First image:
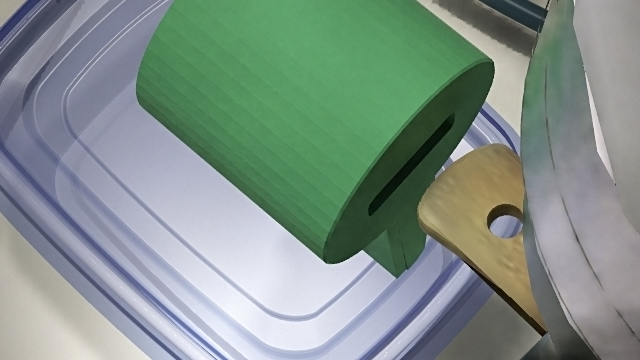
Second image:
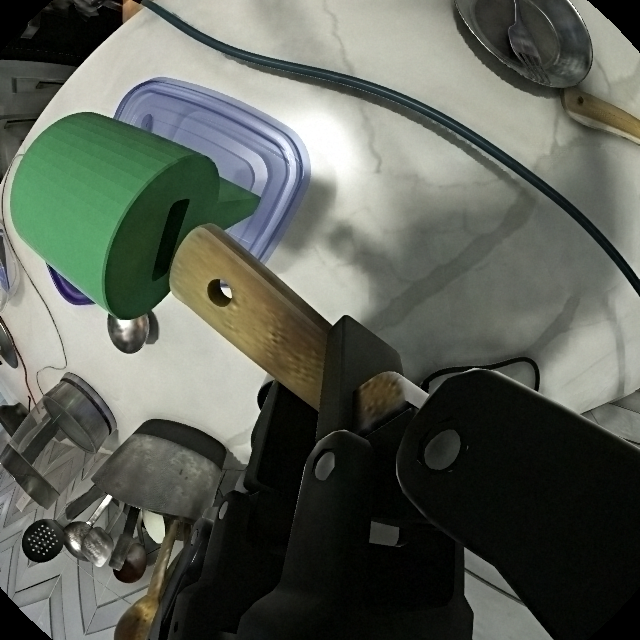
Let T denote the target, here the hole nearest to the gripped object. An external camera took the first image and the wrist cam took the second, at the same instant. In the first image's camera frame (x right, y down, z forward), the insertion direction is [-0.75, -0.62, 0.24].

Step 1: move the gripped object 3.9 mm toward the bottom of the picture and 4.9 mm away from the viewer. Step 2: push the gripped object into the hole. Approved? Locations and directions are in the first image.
No. Swing the gripped object's tail end 5 degrees toward the top of the picture and 8 degrees away from the viewer, pivoting on its leading end. Then make that move, and guide it straight in.
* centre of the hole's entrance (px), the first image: (411, 164)
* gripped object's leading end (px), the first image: (447, 171)
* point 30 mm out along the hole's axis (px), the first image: (512, 246)
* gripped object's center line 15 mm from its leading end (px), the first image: (492, 215)
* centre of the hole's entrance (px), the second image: (168, 241)
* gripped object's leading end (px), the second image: (180, 251)
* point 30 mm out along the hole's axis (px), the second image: (243, 284)
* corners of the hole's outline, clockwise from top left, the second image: (172, 202), (191, 197), (167, 273), (150, 284)
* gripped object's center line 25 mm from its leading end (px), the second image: (240, 302)
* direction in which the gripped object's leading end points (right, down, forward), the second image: [-0.77, -0.64, -0.08]
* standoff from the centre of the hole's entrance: 8.4 mm
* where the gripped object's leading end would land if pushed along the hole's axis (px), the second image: (160, 239)
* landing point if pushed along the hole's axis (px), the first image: (419, 148)
